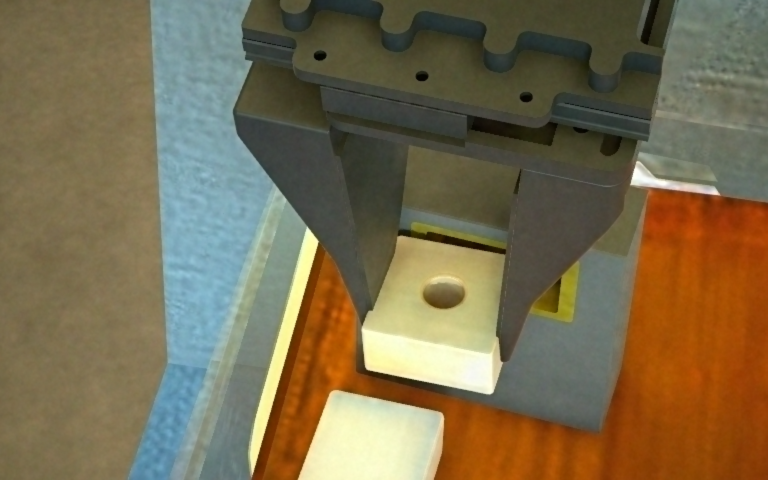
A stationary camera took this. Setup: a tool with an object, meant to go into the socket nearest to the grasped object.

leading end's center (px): x=460, y=265
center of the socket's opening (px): x=492, y=272
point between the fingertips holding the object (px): x=437, y=323
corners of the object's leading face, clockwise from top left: x=397, y=233, x=524, y=256, x=524, y=298, x=400, y=274
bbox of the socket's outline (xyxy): [424, 230, 563, 313]
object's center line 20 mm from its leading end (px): x=438, y=330
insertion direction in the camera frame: [0.31, -0.67, 0.68]
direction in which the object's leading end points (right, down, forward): [0.28, -0.73, 0.63]
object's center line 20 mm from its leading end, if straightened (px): x=436, y=325
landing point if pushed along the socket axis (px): x=462, y=261
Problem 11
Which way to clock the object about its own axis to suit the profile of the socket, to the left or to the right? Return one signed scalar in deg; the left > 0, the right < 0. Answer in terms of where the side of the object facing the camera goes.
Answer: -3
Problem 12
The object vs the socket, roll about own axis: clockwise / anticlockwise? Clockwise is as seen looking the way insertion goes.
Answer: anticlockwise
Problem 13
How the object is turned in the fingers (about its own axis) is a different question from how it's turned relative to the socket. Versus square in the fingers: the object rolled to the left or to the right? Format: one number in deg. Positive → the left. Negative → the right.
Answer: 3
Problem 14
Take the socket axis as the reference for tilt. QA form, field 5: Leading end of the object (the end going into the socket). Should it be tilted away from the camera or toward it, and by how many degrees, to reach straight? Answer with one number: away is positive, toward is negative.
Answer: 4°
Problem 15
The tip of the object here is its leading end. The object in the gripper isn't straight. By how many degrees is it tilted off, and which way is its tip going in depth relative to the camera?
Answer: 4°, tip toward the camera
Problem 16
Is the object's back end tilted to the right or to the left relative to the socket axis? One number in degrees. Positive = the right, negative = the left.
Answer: 2
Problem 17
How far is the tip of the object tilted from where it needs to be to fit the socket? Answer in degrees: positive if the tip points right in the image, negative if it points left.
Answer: -2°
